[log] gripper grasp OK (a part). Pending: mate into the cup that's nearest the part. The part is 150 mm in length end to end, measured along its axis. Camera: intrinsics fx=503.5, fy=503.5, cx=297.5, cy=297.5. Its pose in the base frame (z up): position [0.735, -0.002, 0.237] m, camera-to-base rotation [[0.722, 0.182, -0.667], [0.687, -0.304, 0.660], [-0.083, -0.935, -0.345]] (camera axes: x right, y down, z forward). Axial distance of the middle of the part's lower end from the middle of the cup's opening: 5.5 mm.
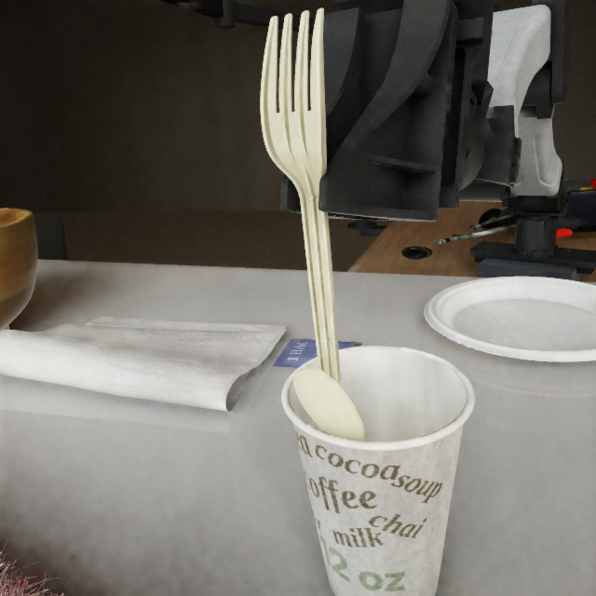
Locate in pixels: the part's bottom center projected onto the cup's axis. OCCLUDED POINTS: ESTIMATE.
(376, 376)
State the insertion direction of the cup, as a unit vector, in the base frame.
[0.00, 0.00, -1.00]
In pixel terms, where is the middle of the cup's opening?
(376, 386)
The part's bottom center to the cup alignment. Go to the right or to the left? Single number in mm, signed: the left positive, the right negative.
-21.3
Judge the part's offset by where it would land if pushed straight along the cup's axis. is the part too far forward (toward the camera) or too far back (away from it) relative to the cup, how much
too far forward, 2.8 mm
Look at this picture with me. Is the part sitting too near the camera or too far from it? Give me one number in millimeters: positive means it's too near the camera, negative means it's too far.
+2.8 mm
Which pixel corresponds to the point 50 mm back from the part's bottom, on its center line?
(320, 281)
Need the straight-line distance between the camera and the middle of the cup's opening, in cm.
24.2 cm
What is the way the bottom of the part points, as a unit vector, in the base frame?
[-0.03, 0.07, -1.00]
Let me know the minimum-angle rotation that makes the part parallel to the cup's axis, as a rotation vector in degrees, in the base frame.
[-4, -2, 0]
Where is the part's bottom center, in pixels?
(330, 380)
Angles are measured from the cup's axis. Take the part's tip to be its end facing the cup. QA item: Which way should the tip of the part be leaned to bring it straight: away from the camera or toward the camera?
The tip should be leaned 4° toward the camera.
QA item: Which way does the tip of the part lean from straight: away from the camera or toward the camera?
The tip leans 4° away from the camera.
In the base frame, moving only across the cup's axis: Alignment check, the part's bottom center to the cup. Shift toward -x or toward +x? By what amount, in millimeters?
+x, 14.8 mm
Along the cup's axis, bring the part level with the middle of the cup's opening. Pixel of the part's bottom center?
(331, 391)
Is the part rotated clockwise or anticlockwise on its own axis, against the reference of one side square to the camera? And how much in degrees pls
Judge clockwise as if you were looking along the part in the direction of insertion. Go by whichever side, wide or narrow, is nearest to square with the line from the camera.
Clockwise, 27 degrees
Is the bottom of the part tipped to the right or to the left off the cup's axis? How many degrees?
Right, 1 degree
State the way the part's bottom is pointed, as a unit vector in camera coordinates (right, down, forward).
[0.11, 0.90, 0.41]
